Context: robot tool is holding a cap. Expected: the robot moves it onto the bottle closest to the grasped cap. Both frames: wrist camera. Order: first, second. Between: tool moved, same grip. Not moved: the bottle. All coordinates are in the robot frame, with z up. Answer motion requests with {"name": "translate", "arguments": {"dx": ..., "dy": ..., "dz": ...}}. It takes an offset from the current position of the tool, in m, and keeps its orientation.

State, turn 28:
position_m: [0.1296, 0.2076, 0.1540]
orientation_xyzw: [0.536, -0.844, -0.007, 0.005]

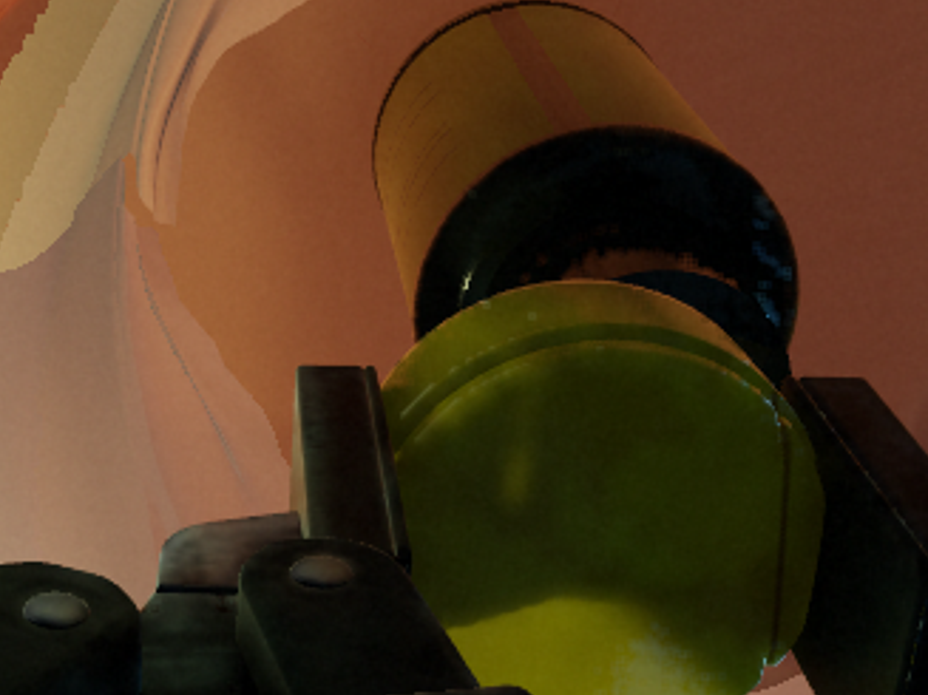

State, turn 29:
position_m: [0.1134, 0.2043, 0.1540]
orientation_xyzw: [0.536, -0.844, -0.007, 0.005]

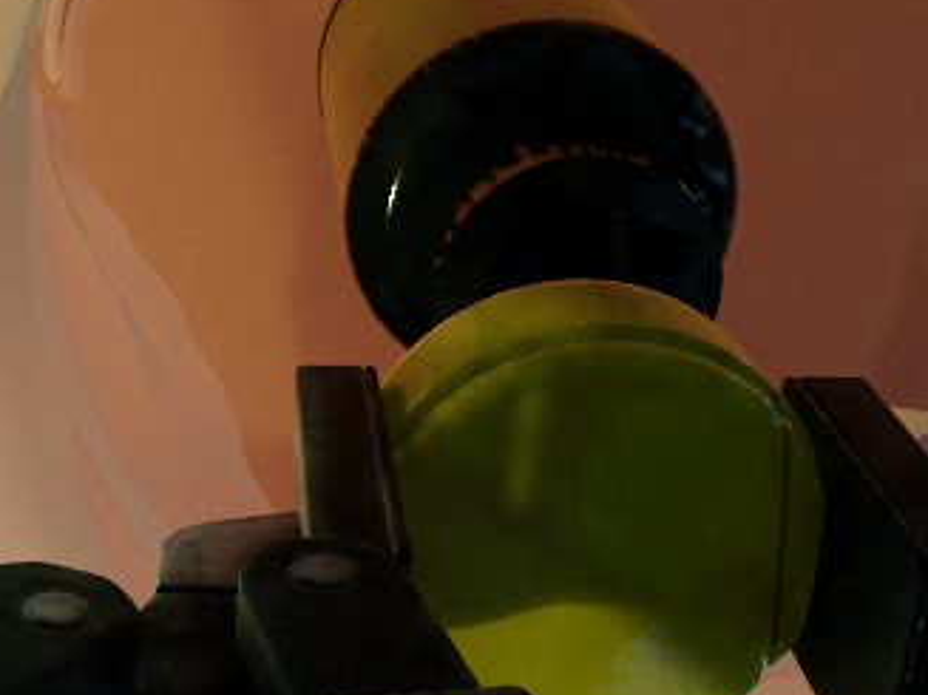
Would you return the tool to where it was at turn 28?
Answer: {"name": "translate", "arguments": {"dx": 0.0162, "dy": 0.0033, "dz": 0.0000}}
